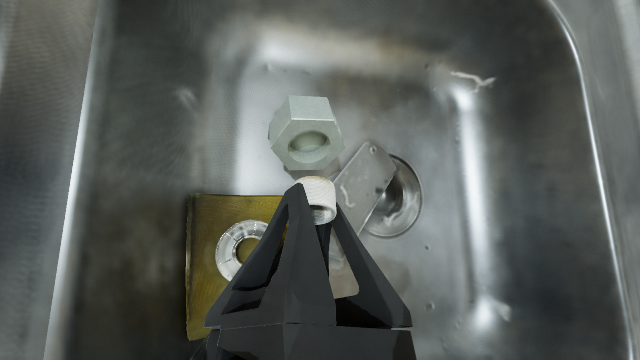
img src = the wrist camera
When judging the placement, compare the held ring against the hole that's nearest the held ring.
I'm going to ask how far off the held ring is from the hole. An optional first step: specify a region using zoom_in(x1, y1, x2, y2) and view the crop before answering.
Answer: zoom_in(260, 90, 390, 220)
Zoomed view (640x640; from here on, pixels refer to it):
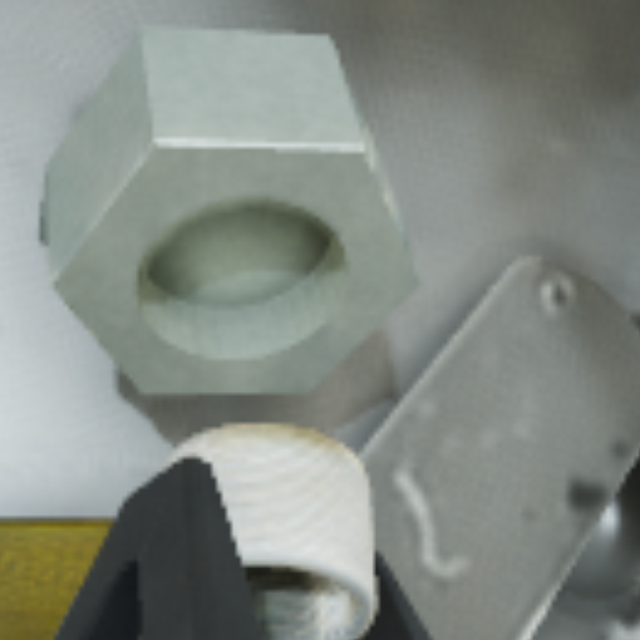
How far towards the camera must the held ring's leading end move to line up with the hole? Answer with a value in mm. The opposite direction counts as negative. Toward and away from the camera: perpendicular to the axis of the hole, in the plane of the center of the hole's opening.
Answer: +8.5
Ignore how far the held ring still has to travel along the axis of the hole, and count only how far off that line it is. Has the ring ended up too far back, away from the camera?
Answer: Yes
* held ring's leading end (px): (263, 486)
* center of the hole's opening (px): (243, 285)
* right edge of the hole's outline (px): (348, 266)
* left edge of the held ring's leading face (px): (158, 492)
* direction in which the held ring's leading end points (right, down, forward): [0.00, -0.79, 0.61]
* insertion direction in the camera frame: [-0.16, -0.77, 0.62]
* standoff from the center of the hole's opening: 31.5 mm
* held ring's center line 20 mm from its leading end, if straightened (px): (284, 612)
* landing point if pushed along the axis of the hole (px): (235, 327)
